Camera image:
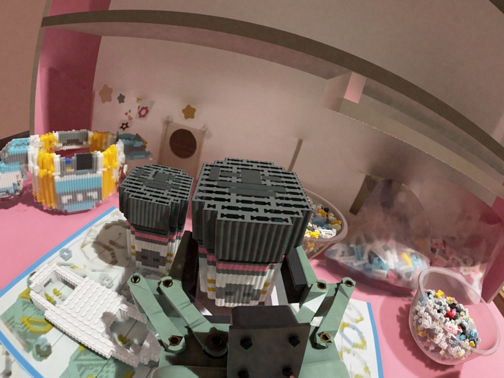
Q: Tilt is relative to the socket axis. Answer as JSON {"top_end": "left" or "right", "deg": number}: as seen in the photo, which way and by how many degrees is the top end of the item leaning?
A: {"top_end": "left", "deg": 7.5}
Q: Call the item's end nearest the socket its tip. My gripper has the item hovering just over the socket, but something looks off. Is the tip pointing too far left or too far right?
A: Too far right.
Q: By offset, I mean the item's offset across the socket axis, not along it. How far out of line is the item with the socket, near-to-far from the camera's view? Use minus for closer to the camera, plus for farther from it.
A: +5.3 mm
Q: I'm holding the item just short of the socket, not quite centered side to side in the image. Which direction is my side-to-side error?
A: Leftward.
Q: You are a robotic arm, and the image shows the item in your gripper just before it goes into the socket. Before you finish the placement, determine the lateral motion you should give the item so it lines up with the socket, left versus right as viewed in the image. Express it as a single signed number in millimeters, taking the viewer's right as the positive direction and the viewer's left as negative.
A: +3.0 mm
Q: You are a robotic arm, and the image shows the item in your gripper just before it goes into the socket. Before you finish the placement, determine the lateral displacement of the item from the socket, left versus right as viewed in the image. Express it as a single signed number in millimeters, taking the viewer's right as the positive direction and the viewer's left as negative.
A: -3.0 mm
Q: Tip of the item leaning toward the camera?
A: No
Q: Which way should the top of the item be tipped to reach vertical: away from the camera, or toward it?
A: away
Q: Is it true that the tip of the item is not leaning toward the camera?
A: Yes
